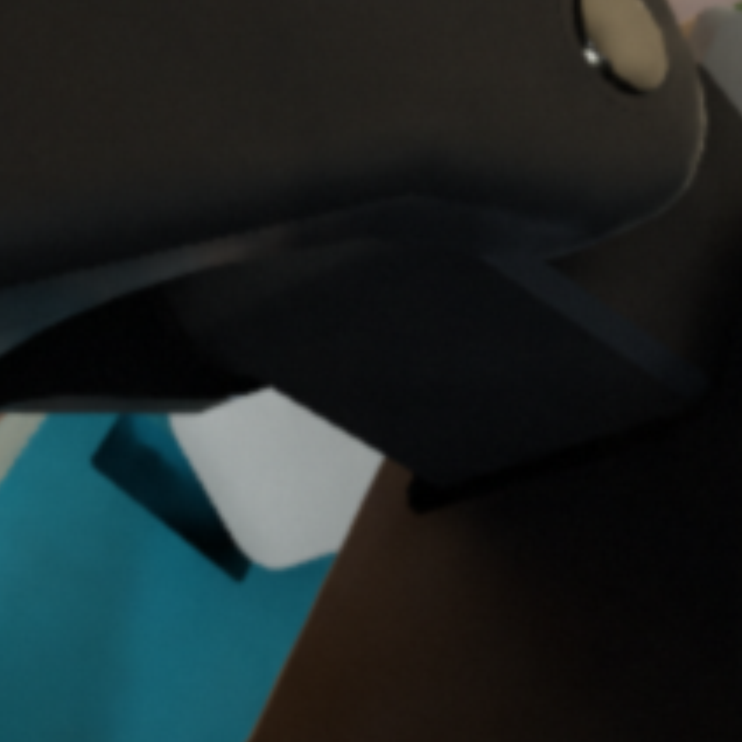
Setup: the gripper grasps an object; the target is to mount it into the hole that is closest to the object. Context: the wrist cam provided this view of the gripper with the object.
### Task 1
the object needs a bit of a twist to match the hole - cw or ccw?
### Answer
ccw

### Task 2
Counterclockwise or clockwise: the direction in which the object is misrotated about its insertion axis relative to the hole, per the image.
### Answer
clockwise

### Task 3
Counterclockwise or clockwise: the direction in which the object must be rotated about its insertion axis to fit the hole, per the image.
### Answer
counterclockwise

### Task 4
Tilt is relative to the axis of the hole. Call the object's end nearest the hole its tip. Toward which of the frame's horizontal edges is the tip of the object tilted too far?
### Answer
Toward the top edge
